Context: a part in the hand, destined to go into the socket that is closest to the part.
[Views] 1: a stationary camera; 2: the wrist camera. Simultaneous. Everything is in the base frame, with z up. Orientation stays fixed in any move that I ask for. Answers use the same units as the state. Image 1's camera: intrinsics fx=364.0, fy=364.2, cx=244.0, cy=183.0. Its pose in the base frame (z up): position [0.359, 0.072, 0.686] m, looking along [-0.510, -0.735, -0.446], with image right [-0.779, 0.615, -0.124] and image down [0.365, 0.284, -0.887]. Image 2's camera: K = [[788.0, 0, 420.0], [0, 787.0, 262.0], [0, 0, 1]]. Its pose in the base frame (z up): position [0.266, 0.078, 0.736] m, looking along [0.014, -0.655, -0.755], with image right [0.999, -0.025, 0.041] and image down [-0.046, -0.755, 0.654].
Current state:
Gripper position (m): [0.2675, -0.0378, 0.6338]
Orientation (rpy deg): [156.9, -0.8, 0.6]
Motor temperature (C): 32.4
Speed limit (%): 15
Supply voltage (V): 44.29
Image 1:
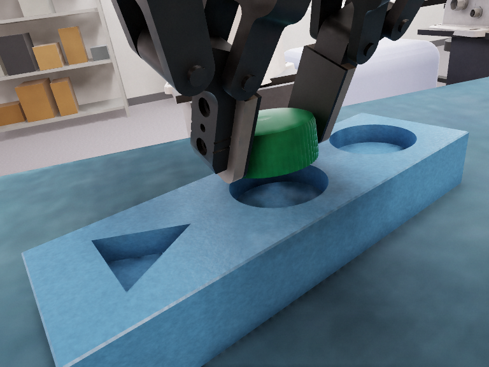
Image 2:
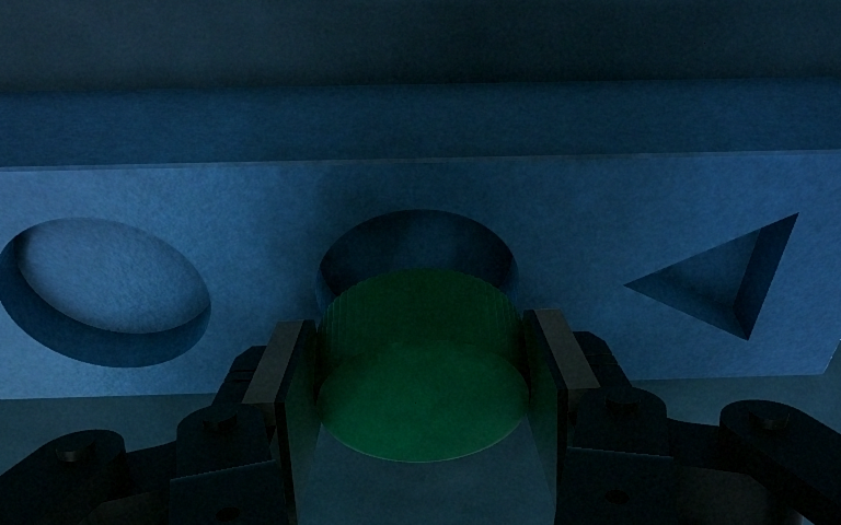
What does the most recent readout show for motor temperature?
32.4 C
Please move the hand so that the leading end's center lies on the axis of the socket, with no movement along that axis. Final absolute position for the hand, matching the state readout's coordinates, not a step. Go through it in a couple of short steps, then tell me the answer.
Now at [0.2675, -0.0378, 0.6338]
Move by [0.0000, 0.0043, 0.0000]
x: 0.2675 + 0.0000 = 0.2675
y: -0.0378 + 0.0043 = -0.0335
z: 0.6338 + 0.0000 = 0.6338
So: [0.2675, -0.0335, 0.6338]
